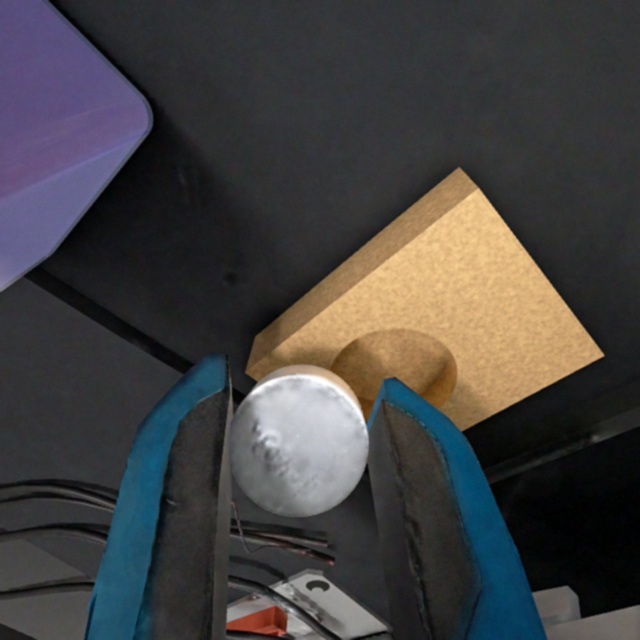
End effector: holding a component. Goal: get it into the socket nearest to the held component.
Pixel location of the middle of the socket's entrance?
(392, 380)

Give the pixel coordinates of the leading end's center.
(301, 426)

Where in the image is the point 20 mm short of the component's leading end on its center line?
(298, 443)

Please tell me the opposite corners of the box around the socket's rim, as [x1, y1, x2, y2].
[328, 328, 457, 424]

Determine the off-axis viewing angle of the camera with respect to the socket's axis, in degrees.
42 degrees

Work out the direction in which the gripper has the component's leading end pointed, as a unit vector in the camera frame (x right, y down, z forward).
[0.01, 0.03, 1.00]

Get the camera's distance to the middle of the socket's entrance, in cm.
14.7 cm

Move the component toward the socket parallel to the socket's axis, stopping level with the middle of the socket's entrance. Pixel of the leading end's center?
(304, 396)

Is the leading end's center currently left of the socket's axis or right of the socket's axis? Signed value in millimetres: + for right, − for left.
-30.5

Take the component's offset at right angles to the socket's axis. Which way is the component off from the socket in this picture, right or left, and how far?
Left, 30.5 mm

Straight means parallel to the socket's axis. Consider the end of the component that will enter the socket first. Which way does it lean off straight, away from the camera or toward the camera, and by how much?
Away from the camera, 35°

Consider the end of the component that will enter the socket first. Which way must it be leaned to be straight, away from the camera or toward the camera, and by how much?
Toward the camera, 35°

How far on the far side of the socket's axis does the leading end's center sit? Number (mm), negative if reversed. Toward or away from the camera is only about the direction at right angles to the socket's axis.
6.8

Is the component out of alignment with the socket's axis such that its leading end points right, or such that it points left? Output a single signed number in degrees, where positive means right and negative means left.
-3

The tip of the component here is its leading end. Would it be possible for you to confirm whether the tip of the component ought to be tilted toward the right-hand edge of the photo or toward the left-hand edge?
It ought to be tilted toward the right-hand edge.

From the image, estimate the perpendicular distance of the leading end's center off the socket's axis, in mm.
31.2 mm
